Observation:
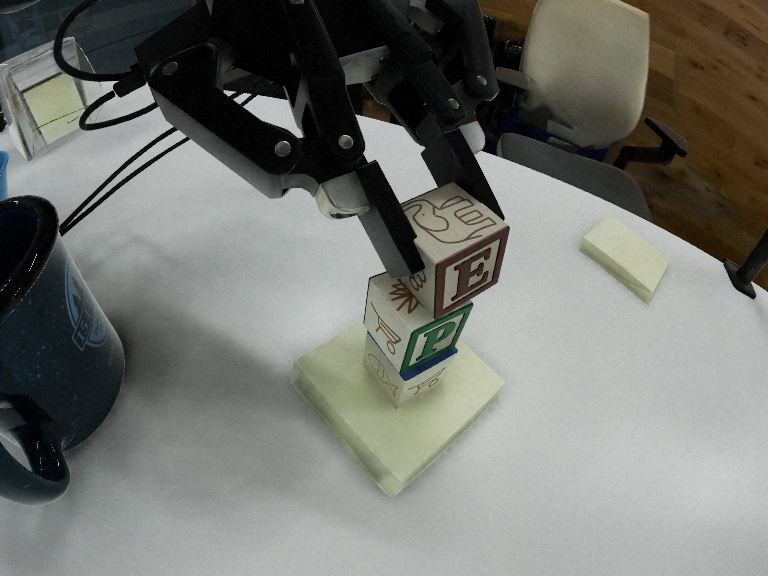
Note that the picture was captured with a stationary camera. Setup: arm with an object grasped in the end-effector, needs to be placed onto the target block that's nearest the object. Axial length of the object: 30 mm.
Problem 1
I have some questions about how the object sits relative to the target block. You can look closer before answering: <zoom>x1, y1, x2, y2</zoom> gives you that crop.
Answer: <zoom>340, 170, 590, 420</zoom>
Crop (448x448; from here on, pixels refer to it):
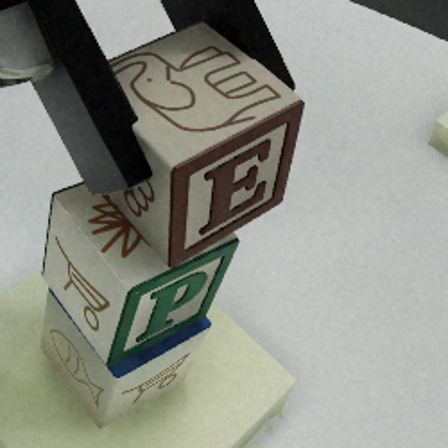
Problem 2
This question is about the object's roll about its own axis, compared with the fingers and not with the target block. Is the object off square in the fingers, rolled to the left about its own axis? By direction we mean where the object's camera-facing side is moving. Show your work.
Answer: Across its lower end, its midline runs from [128, 220] to [239, 159]
Square in the fingers, that would run from [129, 222] to [237, 157]
So it's rolled about 2° to the left
Final answer: yes
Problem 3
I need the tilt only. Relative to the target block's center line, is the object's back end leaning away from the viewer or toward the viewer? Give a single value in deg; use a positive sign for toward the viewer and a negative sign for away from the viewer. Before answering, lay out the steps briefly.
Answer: If it were straight, the object would be seen about 48° from end-on
It's seen about 39° from end-on
Its back end leans 48 - 39 = 9° toward the viewer, so its lower end points away from the viewer
Final answer: 9
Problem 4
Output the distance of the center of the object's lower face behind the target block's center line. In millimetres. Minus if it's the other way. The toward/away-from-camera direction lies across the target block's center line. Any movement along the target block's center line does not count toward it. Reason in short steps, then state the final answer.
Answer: Lower end at [186, 188], target block at [146, 215]
Gap along the axis ≈ 4.8 mm
Pushed straight on, it lands at [181, 204]
Its miss has a component of 20.8 px away from the viewer
Scale that way ≈ 3.28 px/mm
Offset = 20.8 / 3.28 = 6.3 mm
Final answer: 6.3
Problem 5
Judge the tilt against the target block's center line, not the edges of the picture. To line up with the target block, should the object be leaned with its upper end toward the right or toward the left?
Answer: Its upper end should be leaned toward the right.
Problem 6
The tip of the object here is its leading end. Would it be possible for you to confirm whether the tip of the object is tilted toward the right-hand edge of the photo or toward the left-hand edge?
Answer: It is tilted toward the right-hand edge.
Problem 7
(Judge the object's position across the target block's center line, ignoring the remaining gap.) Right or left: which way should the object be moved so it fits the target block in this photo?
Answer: left
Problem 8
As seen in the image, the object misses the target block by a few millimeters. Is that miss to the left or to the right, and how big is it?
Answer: To the right, 6.3 mm
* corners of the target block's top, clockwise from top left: [50, 191], [159, 152], [242, 238], [130, 292]
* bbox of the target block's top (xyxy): [50, 152, 242, 292]
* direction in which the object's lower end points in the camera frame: [0.09, 0.61, 0.79]
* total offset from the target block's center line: 8.9 mm
